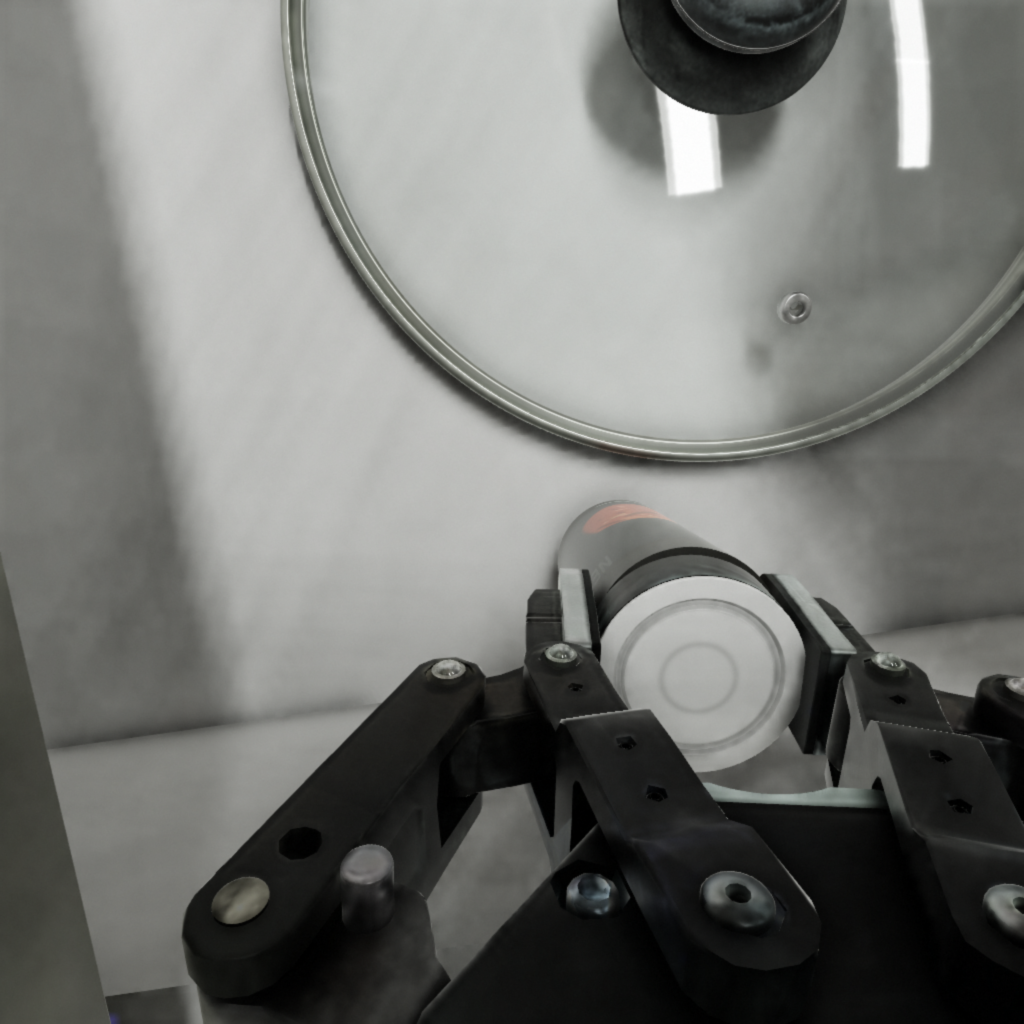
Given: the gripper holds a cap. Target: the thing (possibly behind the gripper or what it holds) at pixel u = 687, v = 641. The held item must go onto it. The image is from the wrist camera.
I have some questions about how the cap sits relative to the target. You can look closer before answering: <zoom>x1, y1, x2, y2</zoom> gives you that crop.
<zoom>490, 390, 890, 790</zoom>
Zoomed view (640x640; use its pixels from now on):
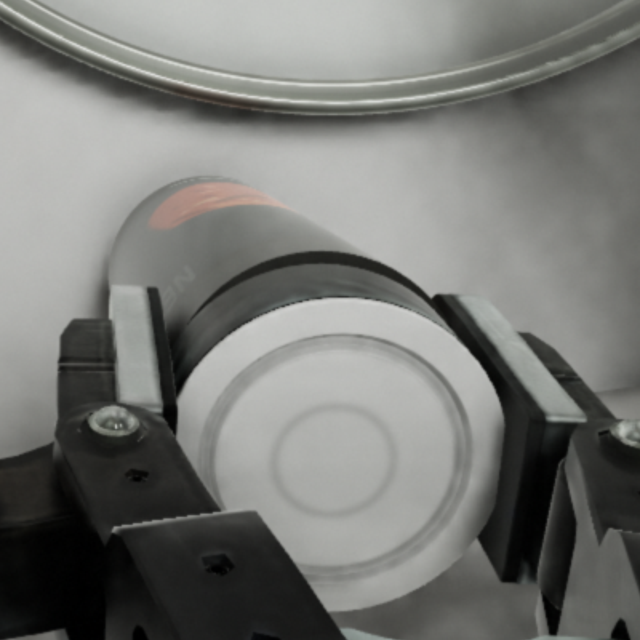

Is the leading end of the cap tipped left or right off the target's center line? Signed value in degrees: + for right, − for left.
+2

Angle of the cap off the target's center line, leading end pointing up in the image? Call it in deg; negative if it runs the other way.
+7

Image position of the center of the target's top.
(315, 401)

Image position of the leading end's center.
(311, 414)

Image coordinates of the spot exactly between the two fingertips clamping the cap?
(284, 347)

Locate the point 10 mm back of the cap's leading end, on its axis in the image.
(328, 450)

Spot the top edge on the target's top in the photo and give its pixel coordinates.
(320, 249)

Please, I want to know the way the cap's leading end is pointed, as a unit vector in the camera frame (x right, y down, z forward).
[0.02, -0.25, 0.97]

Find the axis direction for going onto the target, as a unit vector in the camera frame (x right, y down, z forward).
[-0.02, -0.13, 0.99]

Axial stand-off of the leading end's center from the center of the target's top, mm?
4 mm

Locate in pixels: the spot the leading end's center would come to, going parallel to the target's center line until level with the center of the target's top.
(303, 403)
